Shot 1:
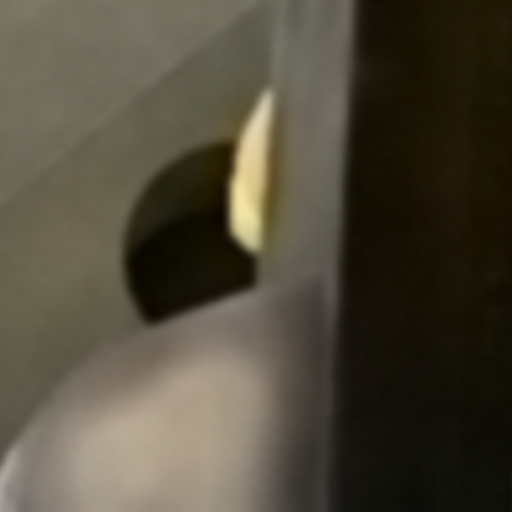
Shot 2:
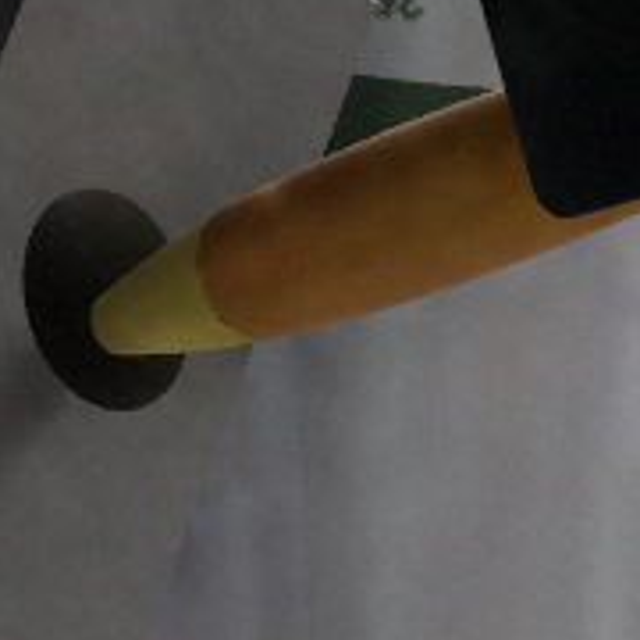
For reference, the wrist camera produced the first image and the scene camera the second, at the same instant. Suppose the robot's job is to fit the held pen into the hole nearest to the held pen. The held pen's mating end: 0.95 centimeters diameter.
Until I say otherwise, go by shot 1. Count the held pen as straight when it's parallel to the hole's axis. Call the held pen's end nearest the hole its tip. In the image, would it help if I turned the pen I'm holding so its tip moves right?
Yes
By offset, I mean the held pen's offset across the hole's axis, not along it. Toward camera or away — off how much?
2 mm away from the camera.
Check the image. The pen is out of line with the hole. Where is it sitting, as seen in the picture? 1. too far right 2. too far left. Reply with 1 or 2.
1
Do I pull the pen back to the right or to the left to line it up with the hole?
left
